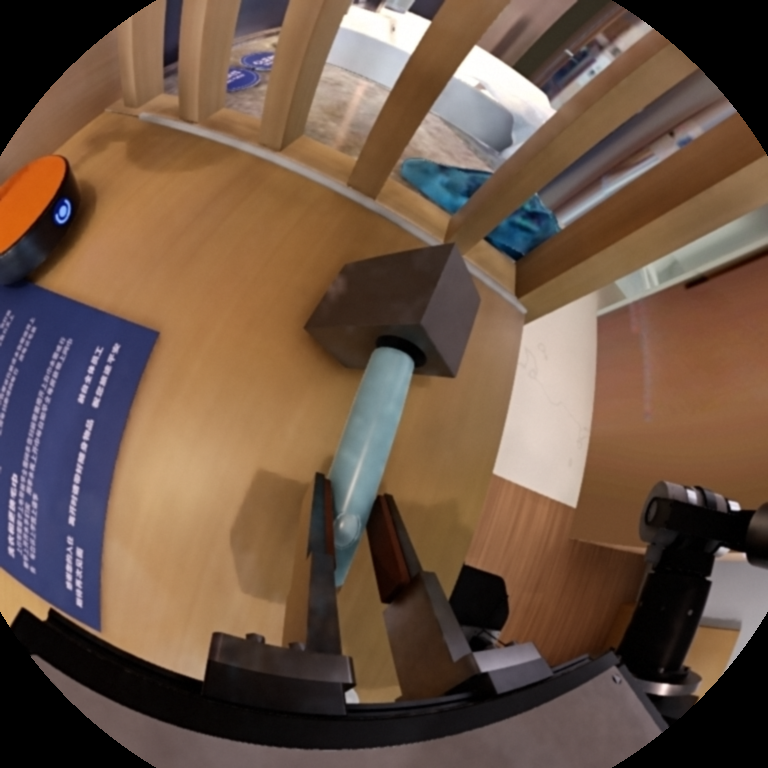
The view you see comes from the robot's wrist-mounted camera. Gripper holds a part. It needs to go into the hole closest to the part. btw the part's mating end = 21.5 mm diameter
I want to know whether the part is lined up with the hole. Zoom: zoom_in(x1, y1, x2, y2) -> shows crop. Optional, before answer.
zoom_in(230, 270, 470, 510)
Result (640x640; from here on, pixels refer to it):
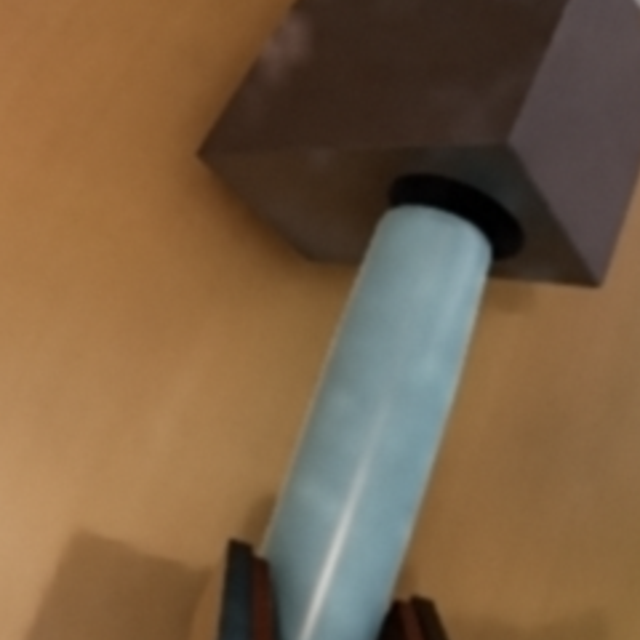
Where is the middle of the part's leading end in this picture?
[439, 225]
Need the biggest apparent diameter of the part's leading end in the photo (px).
109
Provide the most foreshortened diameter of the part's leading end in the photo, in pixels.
36
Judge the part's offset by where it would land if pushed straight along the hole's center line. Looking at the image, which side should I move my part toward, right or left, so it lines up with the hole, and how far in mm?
Right, 2.0 mm
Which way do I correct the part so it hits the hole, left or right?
right
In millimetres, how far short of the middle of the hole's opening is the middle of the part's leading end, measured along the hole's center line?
5.0 mm
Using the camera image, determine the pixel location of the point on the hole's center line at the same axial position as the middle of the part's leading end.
[445, 241]
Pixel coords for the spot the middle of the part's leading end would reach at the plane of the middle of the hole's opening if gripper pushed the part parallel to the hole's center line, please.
[450, 202]
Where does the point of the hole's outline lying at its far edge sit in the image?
[442, 247]
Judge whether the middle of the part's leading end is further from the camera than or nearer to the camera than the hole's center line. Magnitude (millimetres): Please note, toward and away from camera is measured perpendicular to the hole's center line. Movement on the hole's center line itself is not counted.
5.1 mm nearer
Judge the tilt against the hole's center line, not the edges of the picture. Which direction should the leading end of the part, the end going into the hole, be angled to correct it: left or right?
right
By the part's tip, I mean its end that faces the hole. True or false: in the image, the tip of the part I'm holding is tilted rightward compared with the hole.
False
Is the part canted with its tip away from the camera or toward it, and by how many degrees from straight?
Tip toward the camera, 7°
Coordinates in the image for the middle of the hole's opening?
[455, 219]
